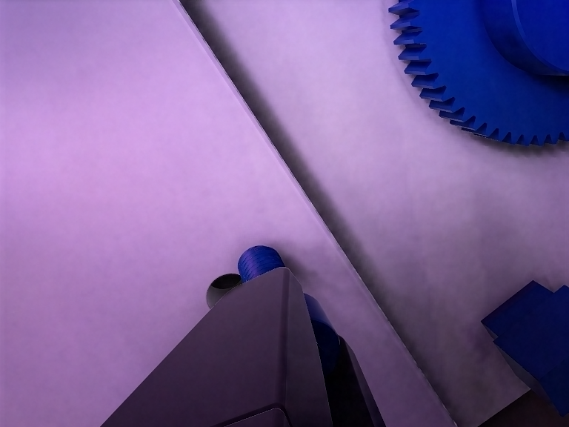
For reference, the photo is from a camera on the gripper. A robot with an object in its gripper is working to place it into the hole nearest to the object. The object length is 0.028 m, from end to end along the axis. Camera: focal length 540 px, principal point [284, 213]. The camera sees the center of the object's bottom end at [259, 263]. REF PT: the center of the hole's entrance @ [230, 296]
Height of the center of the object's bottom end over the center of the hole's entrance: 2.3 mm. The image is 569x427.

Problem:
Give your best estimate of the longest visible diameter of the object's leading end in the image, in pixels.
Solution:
44
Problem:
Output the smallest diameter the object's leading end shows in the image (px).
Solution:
37
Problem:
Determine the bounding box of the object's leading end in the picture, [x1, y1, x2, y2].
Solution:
[237, 243, 280, 282]
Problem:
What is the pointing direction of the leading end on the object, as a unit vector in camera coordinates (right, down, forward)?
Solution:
[-0.25, -0.38, 0.89]
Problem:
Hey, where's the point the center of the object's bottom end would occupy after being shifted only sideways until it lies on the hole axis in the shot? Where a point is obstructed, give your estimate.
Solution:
[231, 301]
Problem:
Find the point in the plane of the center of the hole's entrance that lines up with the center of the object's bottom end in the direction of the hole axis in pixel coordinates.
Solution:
[257, 259]
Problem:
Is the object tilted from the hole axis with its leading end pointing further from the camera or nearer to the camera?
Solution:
Nearer
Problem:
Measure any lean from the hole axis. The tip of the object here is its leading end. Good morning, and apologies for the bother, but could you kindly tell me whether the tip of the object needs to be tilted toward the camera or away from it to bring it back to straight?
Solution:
Away
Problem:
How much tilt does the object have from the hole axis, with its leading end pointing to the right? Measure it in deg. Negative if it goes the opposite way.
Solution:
-1
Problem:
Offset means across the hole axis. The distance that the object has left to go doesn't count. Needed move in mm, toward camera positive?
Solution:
-5.3 mm
